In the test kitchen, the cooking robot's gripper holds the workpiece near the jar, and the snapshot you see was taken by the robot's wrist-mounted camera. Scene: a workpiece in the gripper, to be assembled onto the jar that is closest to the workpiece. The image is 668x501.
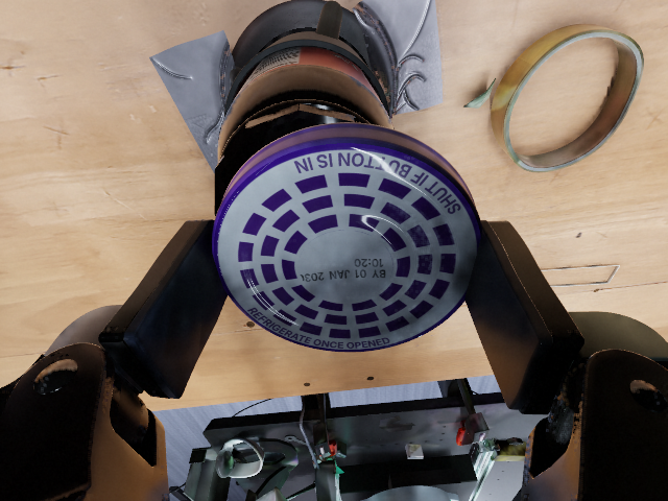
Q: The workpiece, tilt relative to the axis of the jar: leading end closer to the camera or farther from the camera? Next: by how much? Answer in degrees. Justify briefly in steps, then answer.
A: Leading end at (345, 251)
10 mm back along its center line: (345, 276)
If it were straight, that would be at (348, 277)
The difference has a component of 0.5 px closer to the camera
At about 3.04 px/mm, that's 0.5 / 3.04 = 0.2 mm
Its rear end leans asin(0.2 / 10) = 1° that way, so its leading end points farther from the camera
Answer: Farther, 1°
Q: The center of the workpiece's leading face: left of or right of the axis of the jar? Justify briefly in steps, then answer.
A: Leading end at (345, 251), jar at (308, 208)
Gap along the axis ≈ 23.8 mm
Pushed straight on, it lands at (340, 206)
Its miss has a component of 31.3 px right
Scale that way ≈ 3.1 px/mm
Offset = 31.3 / 3.1 = 10.1 mm
Answer: Right
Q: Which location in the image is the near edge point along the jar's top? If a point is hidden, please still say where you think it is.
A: (300, 110)
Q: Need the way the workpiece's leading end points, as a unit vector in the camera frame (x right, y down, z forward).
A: [0.04, -0.60, 0.80]
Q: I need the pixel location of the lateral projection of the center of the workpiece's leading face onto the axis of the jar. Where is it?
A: (307, 254)
